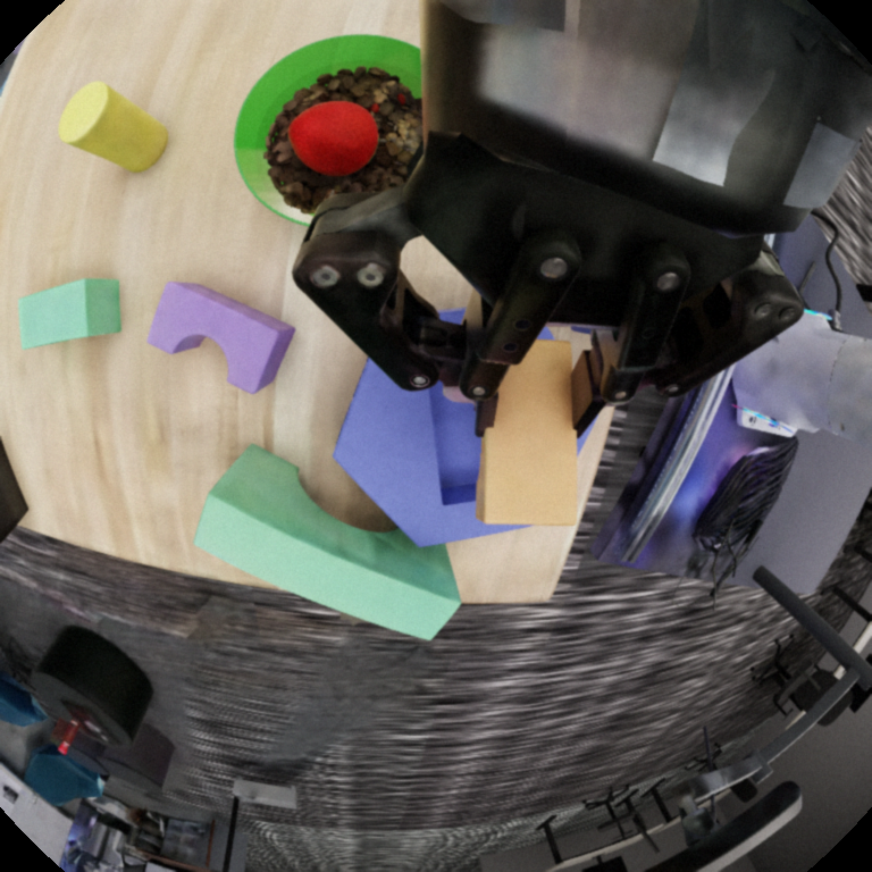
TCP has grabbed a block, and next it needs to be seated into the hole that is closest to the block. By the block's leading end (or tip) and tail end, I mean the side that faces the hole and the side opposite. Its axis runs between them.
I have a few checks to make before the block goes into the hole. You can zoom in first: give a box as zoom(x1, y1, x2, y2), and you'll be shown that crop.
zoom(320, 280, 630, 590)
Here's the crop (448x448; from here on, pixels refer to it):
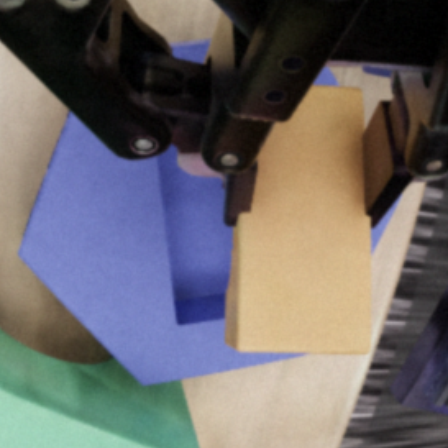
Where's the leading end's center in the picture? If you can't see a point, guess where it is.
(281, 233)
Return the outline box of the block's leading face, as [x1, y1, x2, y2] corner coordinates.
[224, 124, 334, 346]
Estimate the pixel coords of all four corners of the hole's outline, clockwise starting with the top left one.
(151, 124), (269, 109), (279, 308), (177, 327)
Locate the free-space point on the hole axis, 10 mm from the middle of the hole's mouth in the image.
(227, 232)
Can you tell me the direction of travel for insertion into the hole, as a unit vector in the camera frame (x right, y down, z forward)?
[-0.13, -0.33, 0.94]
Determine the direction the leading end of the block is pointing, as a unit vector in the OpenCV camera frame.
[0.02, 0.14, 0.99]
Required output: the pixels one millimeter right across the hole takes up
2.6
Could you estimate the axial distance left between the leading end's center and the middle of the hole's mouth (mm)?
25.7
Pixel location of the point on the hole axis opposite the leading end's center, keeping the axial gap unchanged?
(238, 248)
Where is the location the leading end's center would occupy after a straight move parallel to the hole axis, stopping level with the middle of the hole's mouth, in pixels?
(260, 210)
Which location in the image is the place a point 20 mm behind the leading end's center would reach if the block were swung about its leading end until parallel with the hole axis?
(301, 256)
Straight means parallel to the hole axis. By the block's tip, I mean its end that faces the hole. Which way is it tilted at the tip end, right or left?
right
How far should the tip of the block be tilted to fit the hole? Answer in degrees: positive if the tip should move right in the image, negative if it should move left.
-8.0°
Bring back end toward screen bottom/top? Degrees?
Toward screen bottom, 27.1°
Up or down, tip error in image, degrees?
Down 27.1°
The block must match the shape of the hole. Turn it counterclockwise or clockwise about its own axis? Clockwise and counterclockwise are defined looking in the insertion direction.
Counterclockwise
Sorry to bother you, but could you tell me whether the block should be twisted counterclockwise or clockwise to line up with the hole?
Counterclockwise
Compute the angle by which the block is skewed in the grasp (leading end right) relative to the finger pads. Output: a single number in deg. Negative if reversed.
-0.5
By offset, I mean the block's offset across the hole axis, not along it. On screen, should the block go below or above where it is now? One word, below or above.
below
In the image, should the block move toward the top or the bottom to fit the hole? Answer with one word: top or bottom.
bottom
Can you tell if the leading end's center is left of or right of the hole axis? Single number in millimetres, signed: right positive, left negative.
15.2
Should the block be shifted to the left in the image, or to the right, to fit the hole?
It should be shifted to the left.
